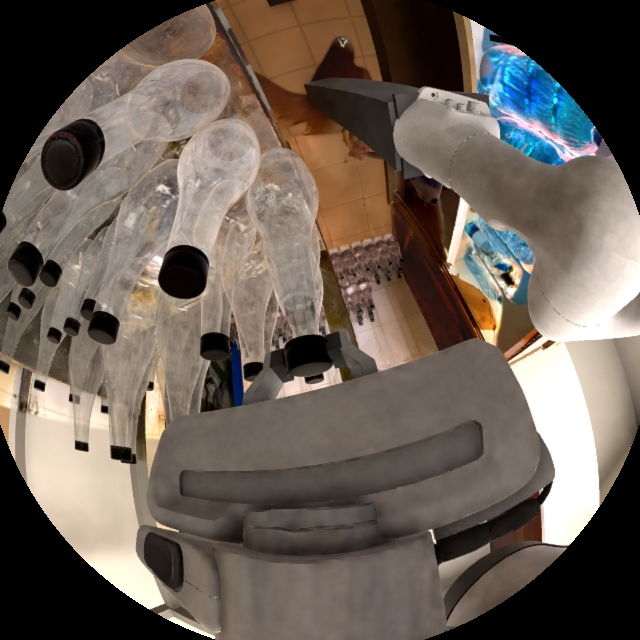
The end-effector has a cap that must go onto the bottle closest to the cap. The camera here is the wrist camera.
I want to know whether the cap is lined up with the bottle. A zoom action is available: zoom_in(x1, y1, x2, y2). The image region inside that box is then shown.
zoom_in(240, 250, 390, 400)
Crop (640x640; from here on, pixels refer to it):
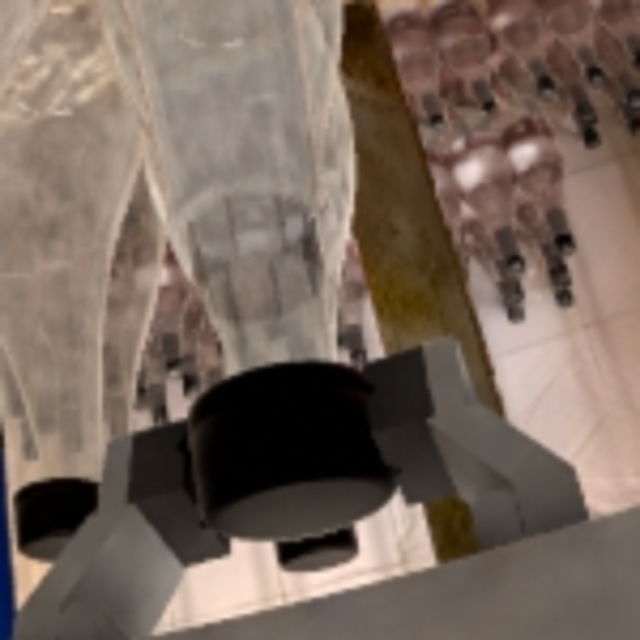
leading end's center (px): (282, 405)
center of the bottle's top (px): (260, 291)
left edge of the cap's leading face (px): (187, 422)
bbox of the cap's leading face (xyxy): [186, 359, 377, 445]
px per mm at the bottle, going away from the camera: 2.9

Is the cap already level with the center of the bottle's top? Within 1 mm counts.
no
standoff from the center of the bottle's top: 28.3 mm
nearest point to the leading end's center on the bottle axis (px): (287, 434)
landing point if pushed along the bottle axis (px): (254, 255)
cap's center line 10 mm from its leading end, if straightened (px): (293, 464)

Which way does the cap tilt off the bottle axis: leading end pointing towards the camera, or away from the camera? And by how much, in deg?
0°

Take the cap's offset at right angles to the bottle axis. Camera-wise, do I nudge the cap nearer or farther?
farther
